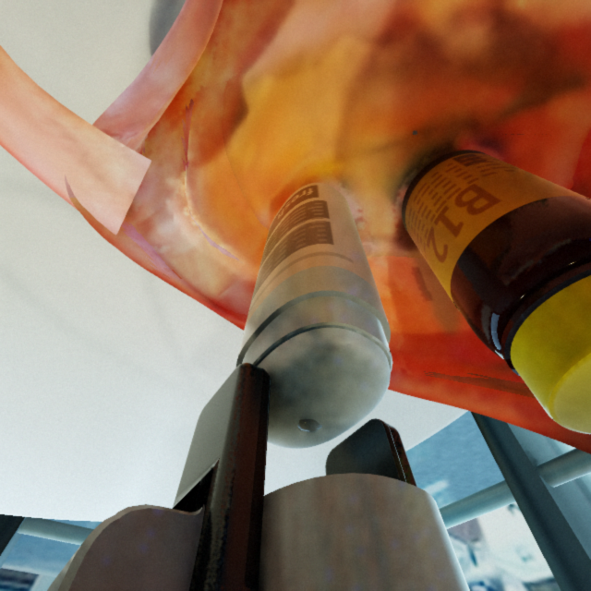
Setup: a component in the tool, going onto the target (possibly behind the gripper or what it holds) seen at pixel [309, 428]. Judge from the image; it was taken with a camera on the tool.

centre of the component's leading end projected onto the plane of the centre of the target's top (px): (310, 442)
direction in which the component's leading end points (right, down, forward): [-0.04, -0.55, 0.84]
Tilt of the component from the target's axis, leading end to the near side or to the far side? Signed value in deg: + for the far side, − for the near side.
2.3
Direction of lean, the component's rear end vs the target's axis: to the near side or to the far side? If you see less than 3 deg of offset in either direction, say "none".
none
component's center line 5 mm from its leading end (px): (315, 577)
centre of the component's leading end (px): (312, 538)
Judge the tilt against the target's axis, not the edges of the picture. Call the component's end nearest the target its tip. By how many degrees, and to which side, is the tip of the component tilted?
3.8° to the left
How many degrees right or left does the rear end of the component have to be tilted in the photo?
3.8° left.
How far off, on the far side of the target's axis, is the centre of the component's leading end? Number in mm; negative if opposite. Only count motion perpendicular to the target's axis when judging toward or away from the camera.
5
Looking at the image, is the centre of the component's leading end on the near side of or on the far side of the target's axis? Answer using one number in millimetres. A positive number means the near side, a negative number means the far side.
-5
